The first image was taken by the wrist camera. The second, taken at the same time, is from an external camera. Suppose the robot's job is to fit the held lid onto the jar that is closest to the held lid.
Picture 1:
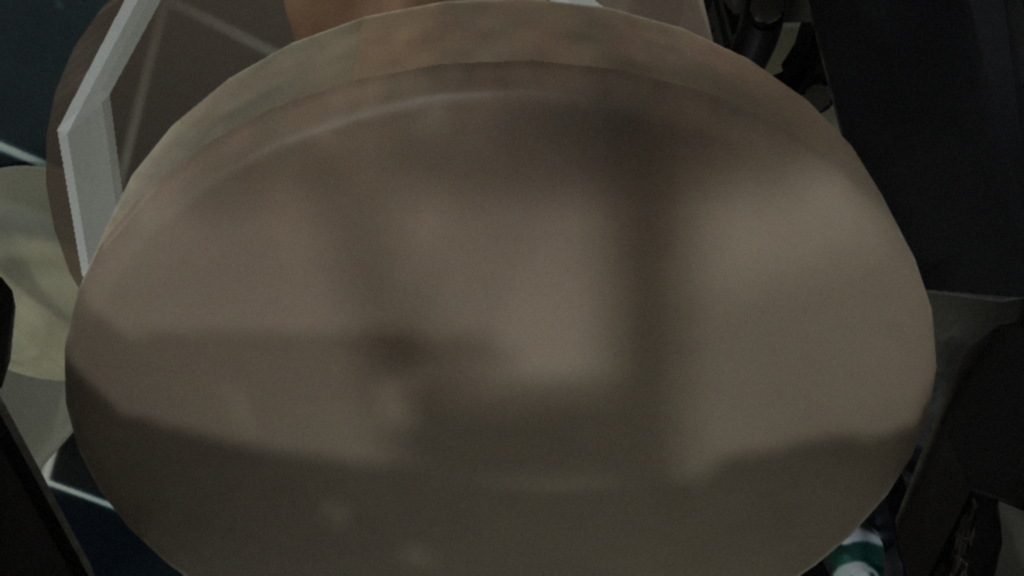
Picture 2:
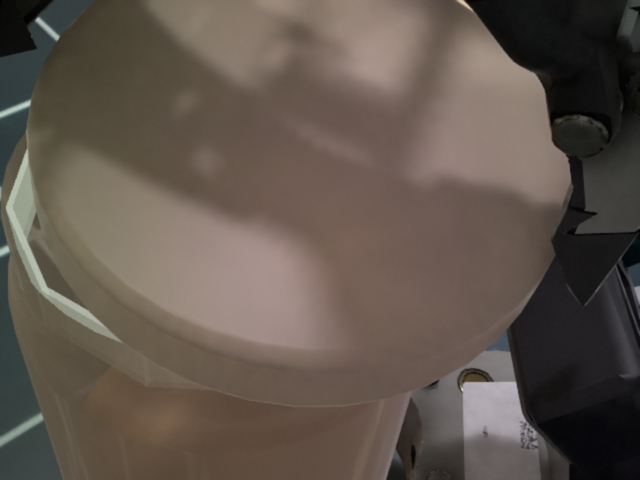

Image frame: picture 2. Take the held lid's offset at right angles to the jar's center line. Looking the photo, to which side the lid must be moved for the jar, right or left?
Left
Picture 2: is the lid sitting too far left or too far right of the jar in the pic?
too far right
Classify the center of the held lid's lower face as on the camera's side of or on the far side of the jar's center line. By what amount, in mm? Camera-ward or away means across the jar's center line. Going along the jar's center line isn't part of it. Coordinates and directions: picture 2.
Camera's side, 13 mm
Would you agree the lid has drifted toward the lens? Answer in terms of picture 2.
Yes
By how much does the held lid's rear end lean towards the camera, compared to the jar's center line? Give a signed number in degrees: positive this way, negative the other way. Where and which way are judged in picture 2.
8
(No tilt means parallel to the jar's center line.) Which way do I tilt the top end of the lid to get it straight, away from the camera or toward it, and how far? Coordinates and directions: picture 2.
Away from the camera, 8 degrees
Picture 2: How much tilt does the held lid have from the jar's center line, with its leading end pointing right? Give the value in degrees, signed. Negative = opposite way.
-4
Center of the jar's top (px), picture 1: x=386, y=258
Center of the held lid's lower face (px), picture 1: x=502, y=359
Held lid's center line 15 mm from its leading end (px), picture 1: x=505, y=442
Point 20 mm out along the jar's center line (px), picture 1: x=357, y=340
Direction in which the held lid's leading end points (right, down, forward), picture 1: [-0.03, -0.65, 0.76]
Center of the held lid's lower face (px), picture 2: x=299, y=173
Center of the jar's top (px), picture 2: x=229, y=182
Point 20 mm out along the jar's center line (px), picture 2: x=229, y=116
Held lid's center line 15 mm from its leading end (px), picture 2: x=309, y=126
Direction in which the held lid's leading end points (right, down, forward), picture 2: [-0.15, 0.55, 0.82]
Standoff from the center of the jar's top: 16 mm
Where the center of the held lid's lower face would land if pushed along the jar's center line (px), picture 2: x=295, y=224
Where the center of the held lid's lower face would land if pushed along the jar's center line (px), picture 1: x=512, y=292
